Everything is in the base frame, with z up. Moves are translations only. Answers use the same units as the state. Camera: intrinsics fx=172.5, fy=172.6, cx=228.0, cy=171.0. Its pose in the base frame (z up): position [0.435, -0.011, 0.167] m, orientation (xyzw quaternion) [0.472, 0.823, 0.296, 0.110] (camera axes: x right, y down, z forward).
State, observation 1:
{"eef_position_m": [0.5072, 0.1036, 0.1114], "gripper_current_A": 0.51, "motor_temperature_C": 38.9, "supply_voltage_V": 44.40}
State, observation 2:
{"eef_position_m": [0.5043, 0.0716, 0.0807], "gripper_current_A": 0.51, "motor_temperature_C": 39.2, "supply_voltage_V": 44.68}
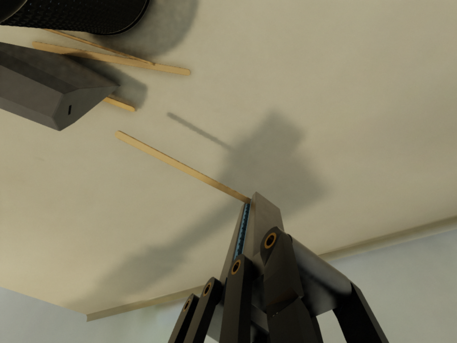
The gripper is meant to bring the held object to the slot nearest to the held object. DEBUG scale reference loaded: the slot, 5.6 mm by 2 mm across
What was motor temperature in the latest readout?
39.2 C

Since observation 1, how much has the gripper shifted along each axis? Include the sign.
[-0.0029, -0.0320, -0.0307]

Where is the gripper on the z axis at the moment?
0.0807 m
